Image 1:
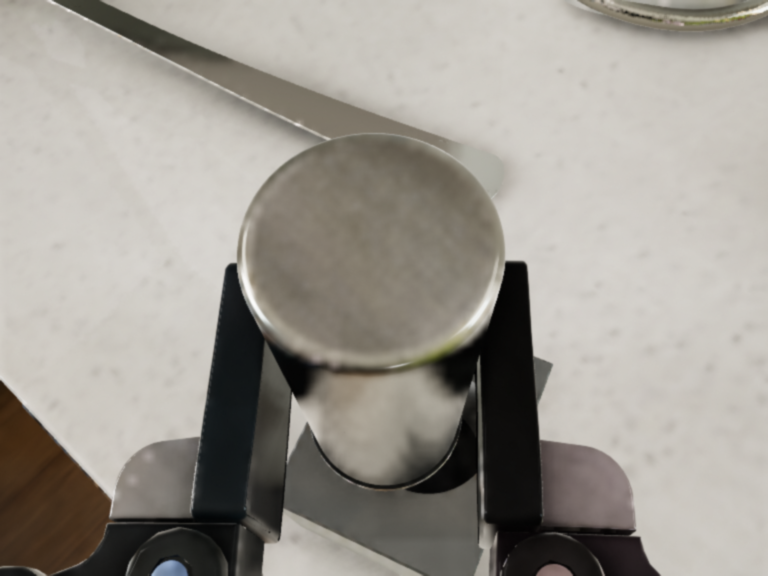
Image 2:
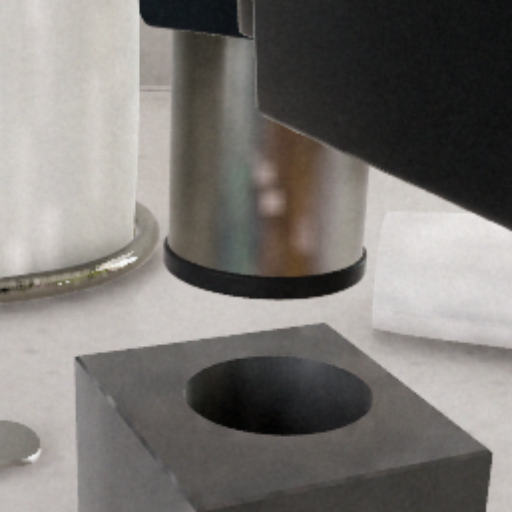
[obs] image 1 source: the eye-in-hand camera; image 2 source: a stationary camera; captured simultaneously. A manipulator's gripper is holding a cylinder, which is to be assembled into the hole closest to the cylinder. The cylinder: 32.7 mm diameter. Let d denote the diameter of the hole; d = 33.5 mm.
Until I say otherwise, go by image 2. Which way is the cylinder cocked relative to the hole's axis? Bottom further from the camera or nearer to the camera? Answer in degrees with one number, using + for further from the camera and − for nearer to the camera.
0
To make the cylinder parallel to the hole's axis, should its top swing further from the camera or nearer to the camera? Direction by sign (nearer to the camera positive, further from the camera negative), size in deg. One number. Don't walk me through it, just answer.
0
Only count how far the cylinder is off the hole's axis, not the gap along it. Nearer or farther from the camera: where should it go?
farther
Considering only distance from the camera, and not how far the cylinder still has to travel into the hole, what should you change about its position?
Move it farther from the camera
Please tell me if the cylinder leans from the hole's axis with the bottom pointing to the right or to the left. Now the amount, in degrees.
left, 1°
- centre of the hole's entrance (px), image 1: (427, 425)
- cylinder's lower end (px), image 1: (385, 414)
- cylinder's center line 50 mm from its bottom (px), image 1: (378, 335)
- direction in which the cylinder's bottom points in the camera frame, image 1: [0.02, 0.41, 0.91]
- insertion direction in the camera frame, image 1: [0.04, 0.41, 0.91]
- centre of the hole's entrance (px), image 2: (279, 393)
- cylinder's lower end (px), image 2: (265, 266)
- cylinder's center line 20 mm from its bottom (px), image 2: (271, 144)
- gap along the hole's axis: 2.71 cm
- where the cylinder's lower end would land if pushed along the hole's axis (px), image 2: (259, 416)
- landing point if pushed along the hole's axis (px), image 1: (389, 441)
